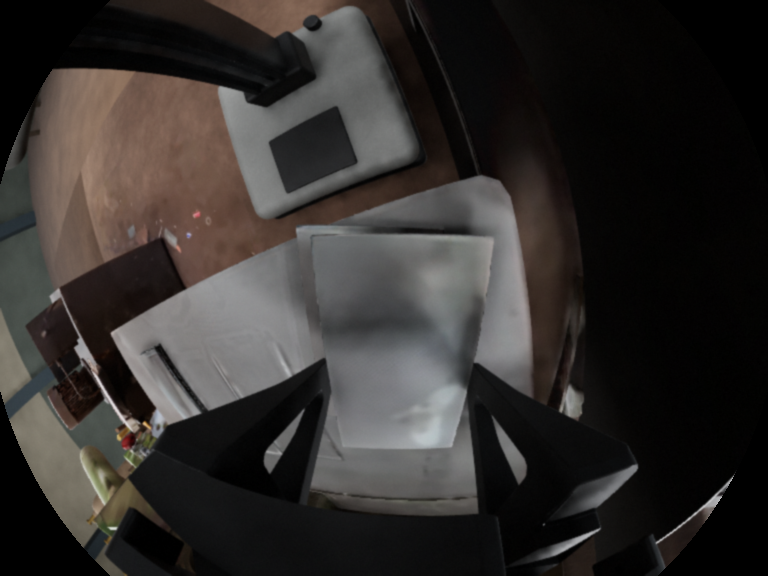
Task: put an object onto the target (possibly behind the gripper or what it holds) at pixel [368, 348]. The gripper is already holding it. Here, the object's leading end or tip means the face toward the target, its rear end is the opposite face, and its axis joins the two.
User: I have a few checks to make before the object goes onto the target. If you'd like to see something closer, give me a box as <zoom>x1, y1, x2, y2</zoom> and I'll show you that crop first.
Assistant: <zoom>240, 140, 640, 540</zoom>
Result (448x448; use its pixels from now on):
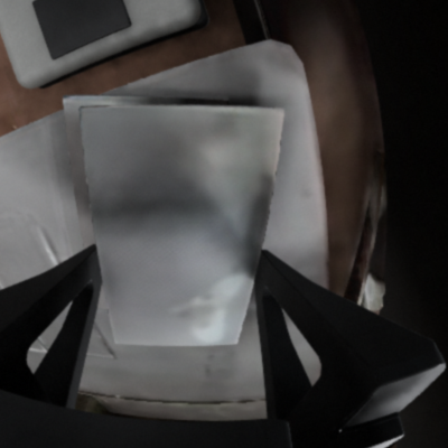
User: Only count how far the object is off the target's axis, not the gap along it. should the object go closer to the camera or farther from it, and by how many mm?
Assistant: farther from the camera, 5.2 mm
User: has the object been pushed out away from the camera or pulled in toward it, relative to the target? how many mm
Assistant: pulled in toward the camera, 5.2 mm
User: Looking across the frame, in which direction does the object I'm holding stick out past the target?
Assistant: To the right.
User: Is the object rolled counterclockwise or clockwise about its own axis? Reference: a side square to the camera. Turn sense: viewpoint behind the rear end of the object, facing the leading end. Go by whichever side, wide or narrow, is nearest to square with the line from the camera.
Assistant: Clockwise
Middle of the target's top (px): [144, 233]
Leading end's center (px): [179, 257]
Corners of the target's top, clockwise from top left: [61, 95], [229, 99], [205, 326], [95, 307]
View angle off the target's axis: 39°
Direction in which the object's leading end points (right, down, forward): [0.03, -0.41, 0.91]
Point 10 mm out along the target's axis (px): [137, 248]
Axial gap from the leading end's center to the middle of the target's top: 13.1 mm
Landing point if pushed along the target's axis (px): [184, 237]
